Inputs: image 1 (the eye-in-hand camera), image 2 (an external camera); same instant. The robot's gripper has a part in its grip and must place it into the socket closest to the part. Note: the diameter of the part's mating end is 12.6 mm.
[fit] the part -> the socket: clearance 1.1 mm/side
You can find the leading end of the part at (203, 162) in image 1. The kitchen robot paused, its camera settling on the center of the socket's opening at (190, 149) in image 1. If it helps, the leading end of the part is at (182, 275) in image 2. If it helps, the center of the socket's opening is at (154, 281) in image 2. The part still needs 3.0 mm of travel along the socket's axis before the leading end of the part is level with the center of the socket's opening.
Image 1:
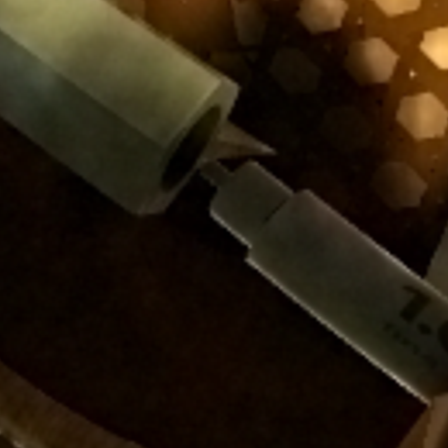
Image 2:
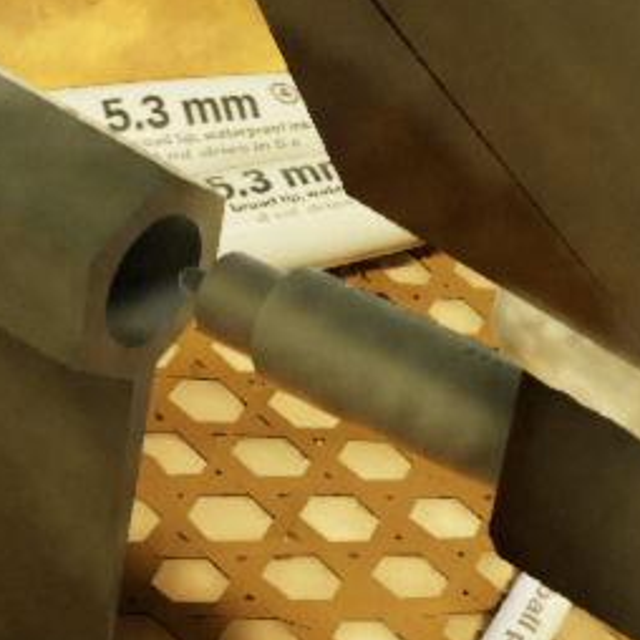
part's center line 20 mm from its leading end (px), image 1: (316, 259)
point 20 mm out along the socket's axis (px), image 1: (313, 231)
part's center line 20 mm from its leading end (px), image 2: (348, 355)
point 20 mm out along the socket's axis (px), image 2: (326, 379)
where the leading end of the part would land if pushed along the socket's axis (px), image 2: (156, 261)
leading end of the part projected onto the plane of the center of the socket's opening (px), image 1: (185, 150)
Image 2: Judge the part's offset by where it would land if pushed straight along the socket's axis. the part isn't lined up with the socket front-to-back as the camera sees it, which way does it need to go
back, away from the camera
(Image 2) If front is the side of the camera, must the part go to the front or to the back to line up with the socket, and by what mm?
To the back, 1.5 mm.
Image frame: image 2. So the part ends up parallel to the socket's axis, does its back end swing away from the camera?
yes
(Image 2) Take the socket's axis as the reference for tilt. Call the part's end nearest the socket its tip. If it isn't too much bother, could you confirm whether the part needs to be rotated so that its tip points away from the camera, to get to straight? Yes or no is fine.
No
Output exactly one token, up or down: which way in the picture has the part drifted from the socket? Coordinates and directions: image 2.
up
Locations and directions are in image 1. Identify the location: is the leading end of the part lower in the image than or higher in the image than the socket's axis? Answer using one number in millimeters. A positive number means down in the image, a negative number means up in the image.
0.4
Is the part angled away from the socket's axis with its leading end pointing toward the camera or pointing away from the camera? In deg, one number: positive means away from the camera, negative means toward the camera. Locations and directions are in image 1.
7.6
